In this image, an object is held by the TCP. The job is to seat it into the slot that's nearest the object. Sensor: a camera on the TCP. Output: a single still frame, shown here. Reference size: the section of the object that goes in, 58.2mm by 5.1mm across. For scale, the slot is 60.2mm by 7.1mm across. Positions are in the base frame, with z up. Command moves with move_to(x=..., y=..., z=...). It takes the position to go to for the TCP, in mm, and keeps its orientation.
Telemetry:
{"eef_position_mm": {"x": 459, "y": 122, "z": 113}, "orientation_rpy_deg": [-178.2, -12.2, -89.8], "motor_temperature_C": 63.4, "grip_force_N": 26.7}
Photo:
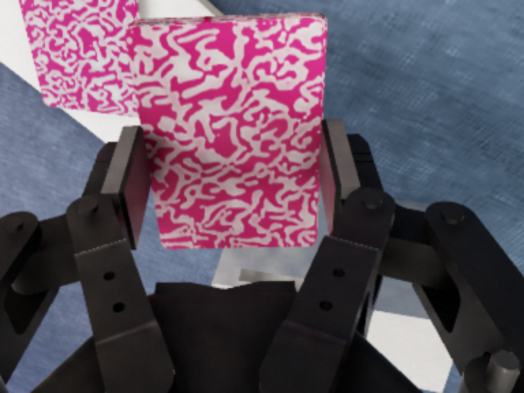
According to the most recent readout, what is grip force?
26.7 N
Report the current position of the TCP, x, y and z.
{"x": 459, "y": 122, "z": 113}
